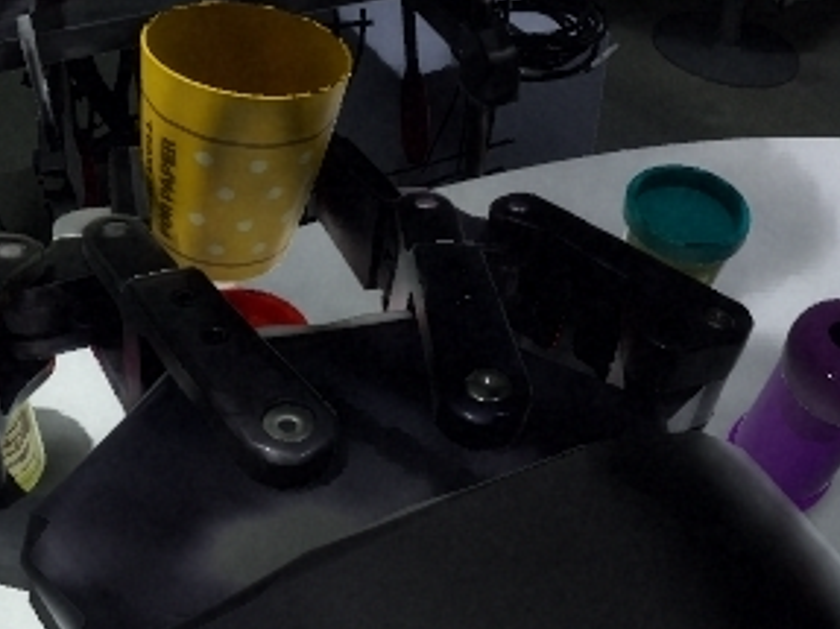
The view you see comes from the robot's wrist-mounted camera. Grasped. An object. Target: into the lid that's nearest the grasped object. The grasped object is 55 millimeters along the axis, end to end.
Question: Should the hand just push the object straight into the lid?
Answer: Not yet. Tilt the object's upper end 13° to the left and 3° away from the viewer, pivoting on its leading end. Move the object 1 mm to the left and 6 mm toward the viewer. Then push it straight in.
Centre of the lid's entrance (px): [225, 348]
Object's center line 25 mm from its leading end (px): [230, 157]
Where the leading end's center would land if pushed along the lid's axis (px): [228, 332]
